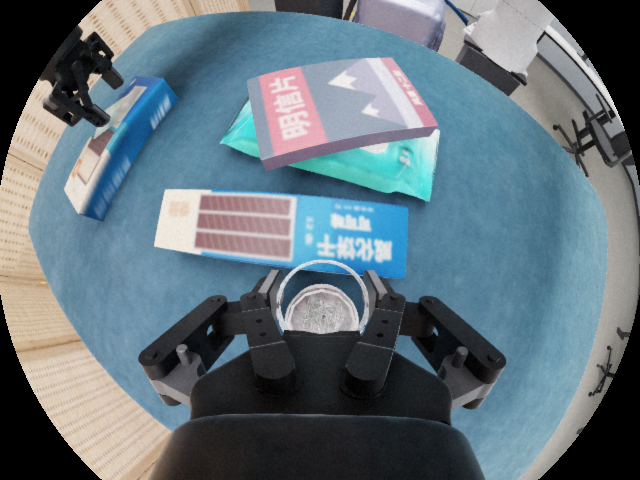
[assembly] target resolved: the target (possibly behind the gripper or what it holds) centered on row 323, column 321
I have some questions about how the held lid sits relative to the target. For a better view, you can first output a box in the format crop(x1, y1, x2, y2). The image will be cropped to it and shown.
crop(220, 190, 430, 400)
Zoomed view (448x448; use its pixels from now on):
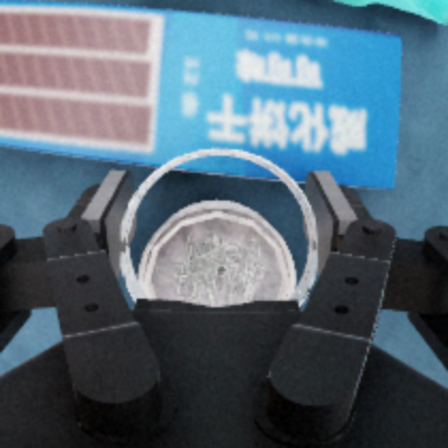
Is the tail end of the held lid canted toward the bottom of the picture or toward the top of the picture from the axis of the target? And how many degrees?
2° up
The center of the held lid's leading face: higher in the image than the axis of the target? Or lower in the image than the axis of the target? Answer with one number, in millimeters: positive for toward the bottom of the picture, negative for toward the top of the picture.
-16.2
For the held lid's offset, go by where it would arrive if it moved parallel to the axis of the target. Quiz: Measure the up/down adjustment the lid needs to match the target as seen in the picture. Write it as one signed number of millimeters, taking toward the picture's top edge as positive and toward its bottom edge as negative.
-16.2 mm
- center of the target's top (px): x=216, y=285
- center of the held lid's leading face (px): x=219, y=245
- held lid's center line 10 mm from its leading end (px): x=219, y=248
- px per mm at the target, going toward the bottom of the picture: 2.8
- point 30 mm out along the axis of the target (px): x=217, y=307
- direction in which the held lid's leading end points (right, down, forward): [0.01, 0.19, 0.98]
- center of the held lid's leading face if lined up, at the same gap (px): x=217, y=294
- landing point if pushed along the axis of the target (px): x=218, y=239
